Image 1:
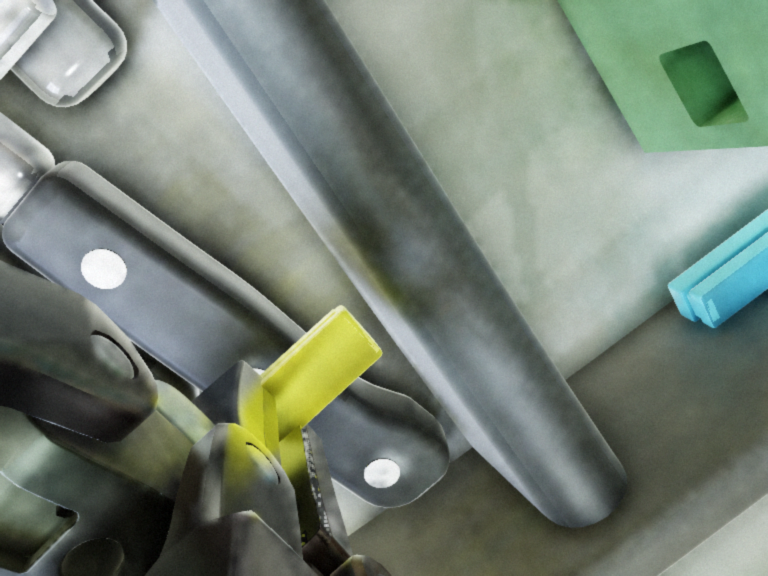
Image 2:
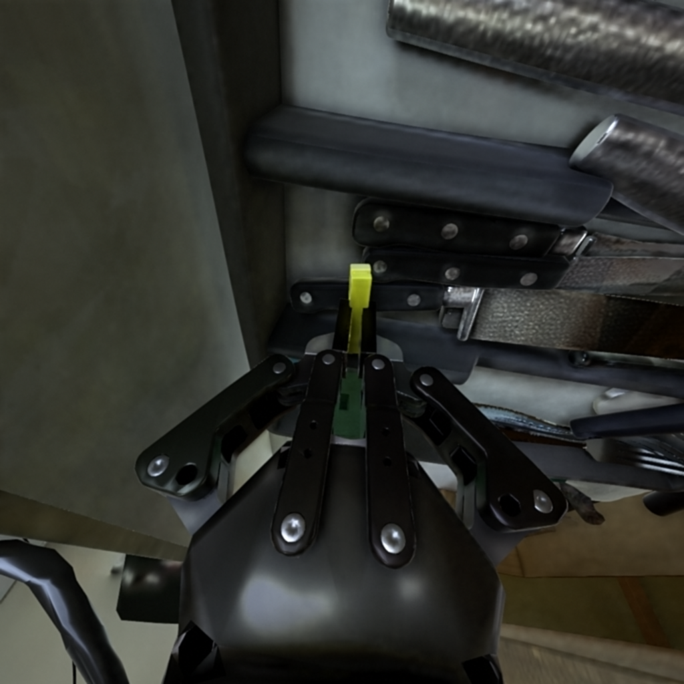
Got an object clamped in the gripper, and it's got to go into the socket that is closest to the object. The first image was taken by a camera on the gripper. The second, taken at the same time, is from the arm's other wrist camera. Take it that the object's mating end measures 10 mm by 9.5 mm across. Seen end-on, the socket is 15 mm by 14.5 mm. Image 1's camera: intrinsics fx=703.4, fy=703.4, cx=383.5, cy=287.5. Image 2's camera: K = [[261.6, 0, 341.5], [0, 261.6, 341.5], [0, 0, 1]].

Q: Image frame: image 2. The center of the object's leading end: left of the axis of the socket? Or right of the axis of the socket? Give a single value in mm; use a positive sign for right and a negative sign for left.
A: 0.1
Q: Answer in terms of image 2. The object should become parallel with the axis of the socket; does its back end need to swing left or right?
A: right
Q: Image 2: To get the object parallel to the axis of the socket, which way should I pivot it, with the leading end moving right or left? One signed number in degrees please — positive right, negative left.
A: -5.9
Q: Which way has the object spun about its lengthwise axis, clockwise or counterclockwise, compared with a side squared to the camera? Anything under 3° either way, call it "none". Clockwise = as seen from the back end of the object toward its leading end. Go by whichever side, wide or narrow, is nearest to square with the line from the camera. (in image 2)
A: counterclockwise
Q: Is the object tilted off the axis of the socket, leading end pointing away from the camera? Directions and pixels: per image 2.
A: yes
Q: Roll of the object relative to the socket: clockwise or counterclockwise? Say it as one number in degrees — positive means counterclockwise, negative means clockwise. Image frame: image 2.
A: 3.7
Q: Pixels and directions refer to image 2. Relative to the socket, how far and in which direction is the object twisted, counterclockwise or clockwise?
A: It's twisted 3.7° counterclockwise.
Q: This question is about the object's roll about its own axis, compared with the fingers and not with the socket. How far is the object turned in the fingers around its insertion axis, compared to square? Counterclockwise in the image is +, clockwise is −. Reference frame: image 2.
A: 7.5°
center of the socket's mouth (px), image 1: [701, 86]
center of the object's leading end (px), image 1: [361, 326]
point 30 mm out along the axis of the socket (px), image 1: [551, 192]
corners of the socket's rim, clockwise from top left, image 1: [656, 55], [707, 39], [751, 121], [695, 127]
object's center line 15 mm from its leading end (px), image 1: [291, 390]
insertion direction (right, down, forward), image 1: [0.82, -0.58, 0.02]
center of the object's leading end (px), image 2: [354, 347]
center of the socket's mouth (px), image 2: [340, 401]
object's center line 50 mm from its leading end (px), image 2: [360, 282]
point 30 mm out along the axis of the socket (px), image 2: [346, 380]
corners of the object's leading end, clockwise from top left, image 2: [346, 341], [361, 341], [362, 353], [347, 354]
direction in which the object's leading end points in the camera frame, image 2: [-0.02, 0.65, 0.76]
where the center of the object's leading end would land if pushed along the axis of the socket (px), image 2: [340, 401]
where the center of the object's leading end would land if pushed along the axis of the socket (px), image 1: [702, 86]
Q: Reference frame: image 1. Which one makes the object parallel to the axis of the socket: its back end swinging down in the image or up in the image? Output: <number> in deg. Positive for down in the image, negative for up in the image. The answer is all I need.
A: -6.9
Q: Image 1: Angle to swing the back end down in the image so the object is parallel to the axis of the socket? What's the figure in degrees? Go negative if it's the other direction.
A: -6.9
